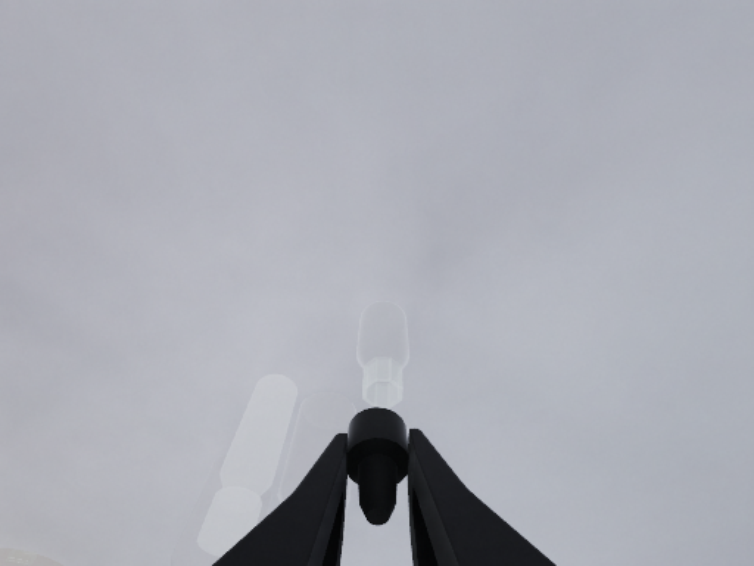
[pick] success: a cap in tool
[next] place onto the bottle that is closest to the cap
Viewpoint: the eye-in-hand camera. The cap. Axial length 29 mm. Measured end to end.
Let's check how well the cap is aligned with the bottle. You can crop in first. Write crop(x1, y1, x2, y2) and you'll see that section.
crop(250, 336, 480, 566)
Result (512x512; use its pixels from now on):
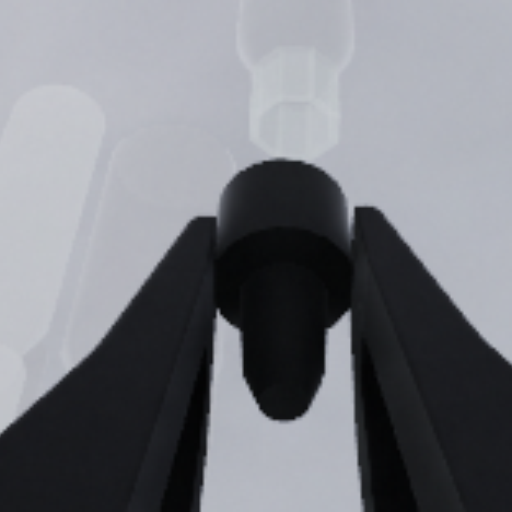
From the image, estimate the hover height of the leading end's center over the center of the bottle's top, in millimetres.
10 mm
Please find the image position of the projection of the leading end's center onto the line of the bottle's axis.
(293, 183)
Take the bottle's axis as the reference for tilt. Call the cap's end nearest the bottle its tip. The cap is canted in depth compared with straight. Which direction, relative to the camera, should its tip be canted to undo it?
Toward the camera
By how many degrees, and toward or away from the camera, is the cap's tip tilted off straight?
10 degrees, away from the camera.
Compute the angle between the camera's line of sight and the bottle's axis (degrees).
45°
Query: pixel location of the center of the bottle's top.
(293, 128)
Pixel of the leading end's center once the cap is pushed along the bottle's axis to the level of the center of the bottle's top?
(283, 157)
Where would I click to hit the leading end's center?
(282, 212)
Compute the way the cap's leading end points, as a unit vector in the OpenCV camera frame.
[0.01, -0.32, 0.95]
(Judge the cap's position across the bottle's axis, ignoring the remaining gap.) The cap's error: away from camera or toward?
Away from the camera.
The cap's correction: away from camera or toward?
Toward the camera.
